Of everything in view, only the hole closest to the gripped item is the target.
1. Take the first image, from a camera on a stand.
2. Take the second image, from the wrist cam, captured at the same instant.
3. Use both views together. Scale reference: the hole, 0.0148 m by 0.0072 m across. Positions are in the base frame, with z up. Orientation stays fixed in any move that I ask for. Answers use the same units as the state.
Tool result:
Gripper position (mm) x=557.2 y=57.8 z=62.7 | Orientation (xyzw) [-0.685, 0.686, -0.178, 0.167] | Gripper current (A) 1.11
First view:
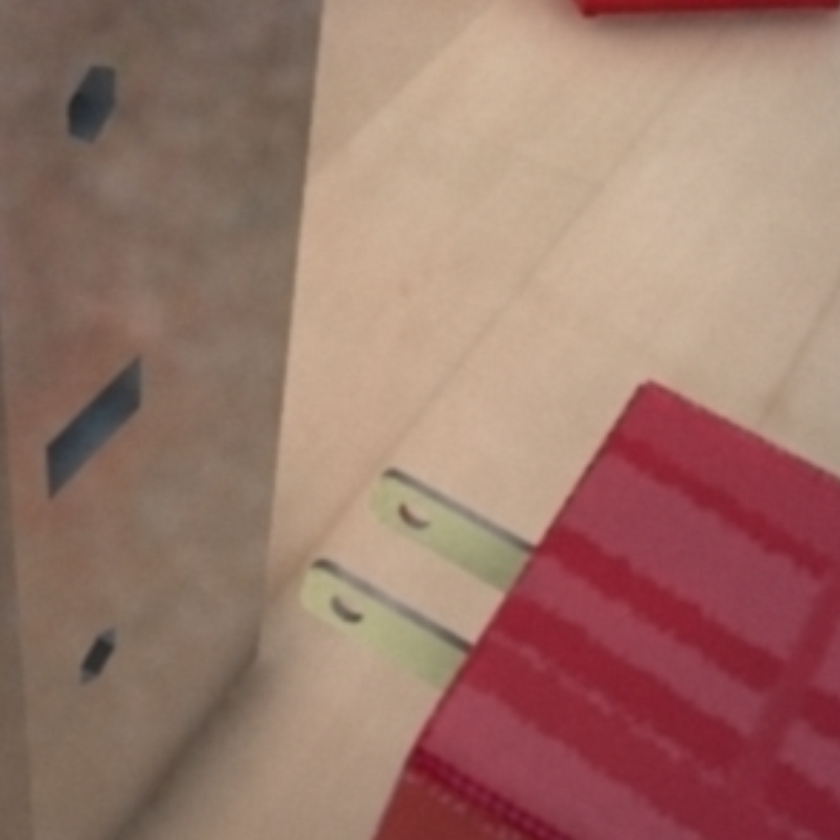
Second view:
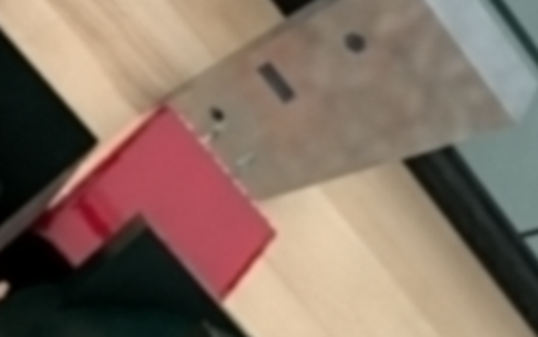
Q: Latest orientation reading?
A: [-0.685, 0.686, -0.178, 0.167]
